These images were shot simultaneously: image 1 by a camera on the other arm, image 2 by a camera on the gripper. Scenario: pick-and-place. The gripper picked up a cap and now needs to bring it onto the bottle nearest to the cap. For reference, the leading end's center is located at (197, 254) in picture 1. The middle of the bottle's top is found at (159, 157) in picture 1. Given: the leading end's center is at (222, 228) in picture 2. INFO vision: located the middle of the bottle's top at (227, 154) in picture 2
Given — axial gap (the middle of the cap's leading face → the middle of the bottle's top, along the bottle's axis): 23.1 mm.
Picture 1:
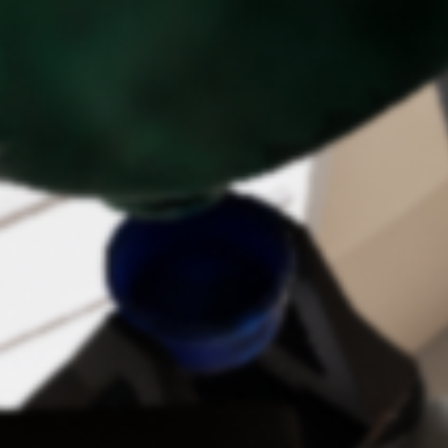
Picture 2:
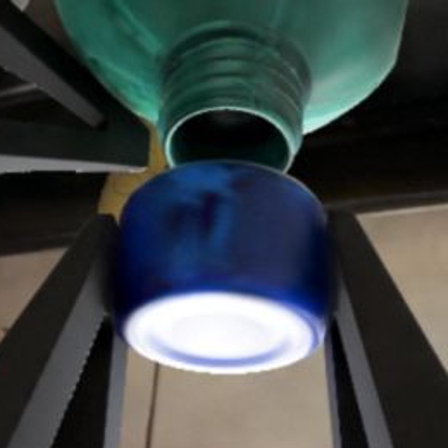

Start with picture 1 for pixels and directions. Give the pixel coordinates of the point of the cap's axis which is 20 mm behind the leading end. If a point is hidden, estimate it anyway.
(202, 307)
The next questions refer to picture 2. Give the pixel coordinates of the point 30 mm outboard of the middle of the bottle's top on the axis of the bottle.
(219, 284)
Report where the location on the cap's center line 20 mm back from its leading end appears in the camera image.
(218, 336)
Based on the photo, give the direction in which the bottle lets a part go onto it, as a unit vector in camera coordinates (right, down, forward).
[0.08, -0.85, 0.52]
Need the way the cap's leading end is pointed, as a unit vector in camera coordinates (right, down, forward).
[0.05, -0.83, 0.55]
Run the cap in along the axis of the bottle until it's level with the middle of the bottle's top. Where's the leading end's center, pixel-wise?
(229, 128)
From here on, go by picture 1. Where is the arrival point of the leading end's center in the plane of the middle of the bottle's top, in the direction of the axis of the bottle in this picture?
(195, 178)
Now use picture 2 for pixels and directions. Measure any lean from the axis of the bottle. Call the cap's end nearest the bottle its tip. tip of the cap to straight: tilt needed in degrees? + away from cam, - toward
-2°
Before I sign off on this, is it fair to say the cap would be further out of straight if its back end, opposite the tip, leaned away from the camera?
No
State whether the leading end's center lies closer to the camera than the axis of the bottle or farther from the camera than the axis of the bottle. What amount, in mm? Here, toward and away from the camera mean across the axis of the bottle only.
Closer, 7 mm
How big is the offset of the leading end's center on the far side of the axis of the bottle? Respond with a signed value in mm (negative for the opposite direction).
-7
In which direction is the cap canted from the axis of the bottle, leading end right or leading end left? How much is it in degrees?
Left, 1 deg
